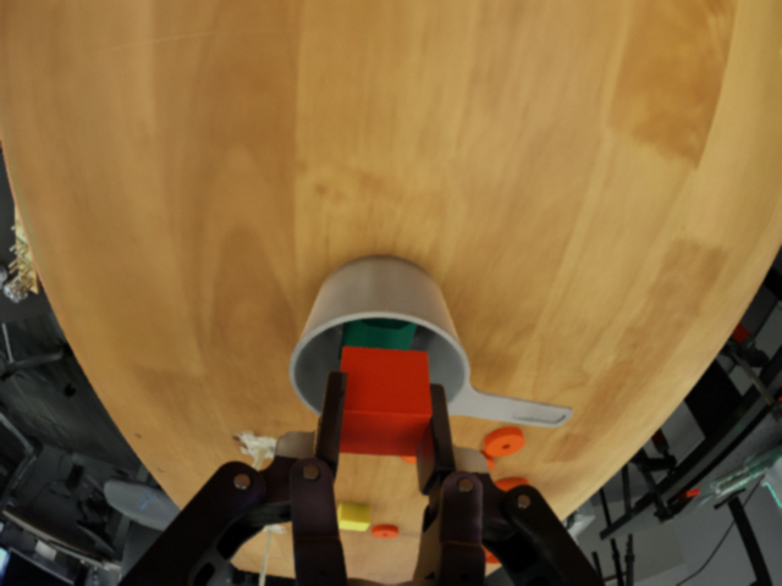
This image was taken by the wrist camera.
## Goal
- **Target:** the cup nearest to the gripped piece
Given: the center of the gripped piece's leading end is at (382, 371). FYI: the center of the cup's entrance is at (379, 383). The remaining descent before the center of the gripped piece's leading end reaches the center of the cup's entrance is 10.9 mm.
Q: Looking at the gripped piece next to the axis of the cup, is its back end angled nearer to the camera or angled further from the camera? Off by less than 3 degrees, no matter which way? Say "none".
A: none
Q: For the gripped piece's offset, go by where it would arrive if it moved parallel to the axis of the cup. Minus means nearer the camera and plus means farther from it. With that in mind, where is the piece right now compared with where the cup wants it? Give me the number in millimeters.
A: -20 mm
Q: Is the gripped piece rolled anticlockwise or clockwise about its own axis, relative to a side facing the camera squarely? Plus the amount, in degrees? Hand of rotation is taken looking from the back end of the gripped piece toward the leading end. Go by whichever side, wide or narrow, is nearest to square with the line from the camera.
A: clockwise, 4.2 degrees
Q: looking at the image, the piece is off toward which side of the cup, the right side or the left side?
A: the right side
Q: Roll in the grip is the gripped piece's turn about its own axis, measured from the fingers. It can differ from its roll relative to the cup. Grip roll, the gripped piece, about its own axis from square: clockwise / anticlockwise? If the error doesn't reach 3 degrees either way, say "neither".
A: anticlockwise
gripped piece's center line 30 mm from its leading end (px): (381, 431)
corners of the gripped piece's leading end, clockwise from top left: (342, 344), (427, 350), (417, 395), (341, 390)
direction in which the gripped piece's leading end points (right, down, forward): [-0.01, -0.57, 0.82]
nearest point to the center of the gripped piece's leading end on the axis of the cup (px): (379, 401)
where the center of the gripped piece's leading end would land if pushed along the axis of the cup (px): (382, 353)
